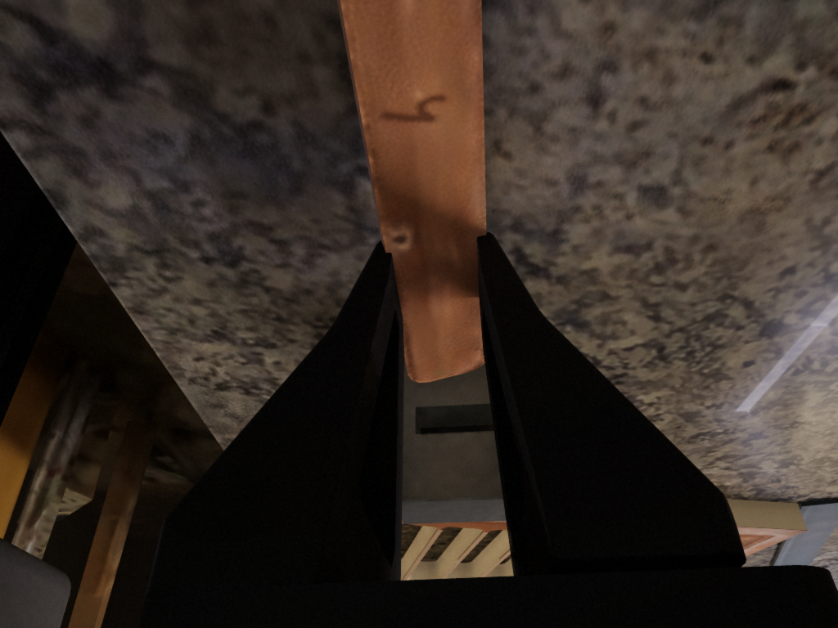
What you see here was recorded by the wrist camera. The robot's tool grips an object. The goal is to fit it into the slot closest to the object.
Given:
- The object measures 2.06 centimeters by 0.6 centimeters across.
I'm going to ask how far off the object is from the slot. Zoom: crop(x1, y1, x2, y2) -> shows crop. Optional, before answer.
crop(260, 110, 610, 460)
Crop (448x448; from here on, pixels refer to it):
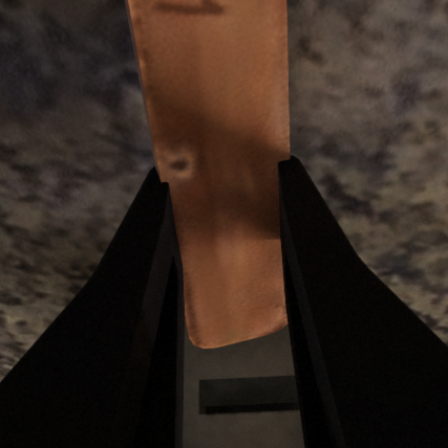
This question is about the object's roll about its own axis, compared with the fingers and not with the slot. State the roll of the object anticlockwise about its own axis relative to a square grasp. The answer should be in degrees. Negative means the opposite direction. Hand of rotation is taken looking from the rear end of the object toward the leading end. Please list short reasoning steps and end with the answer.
Across its leading end, its midline runs from (196, 340) to (281, 319)
Square in the fingers, that would run from (195, 332) to (282, 326)
So it's rolled about 13° anticlockwise
Answer: 13
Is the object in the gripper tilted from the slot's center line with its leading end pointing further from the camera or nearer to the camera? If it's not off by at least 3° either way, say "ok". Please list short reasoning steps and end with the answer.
Leading end at (239, 329)
50 mm back along its center line: (218, 129)
If it were straight, that would be at (216, 159)
The difference has a component of 31.2 px further from the camera
At about 4.87 px/mm, that's 31.2 / 4.87 = 6.4 mm
Its rear end leans asin(6.4 / 50) = 7° that way, so its leading end points nearer to the camera
Answer: Nearer
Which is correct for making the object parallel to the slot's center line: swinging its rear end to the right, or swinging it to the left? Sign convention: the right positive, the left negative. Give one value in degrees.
-1
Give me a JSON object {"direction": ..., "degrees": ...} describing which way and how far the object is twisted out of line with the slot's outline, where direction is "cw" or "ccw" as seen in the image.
{"direction": "ccw", "degrees": 14}
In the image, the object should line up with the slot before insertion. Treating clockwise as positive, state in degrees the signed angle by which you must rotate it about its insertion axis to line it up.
+14°
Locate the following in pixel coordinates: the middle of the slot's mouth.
(249, 394)
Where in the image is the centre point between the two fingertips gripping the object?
(226, 185)
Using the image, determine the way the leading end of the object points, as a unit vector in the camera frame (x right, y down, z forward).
[0.10, 0.67, 0.73]
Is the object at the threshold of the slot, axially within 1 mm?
No
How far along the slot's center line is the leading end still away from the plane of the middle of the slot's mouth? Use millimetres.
30.7 mm
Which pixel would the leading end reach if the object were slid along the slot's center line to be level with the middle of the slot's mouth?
(248, 396)
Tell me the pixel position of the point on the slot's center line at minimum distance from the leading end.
(240, 327)
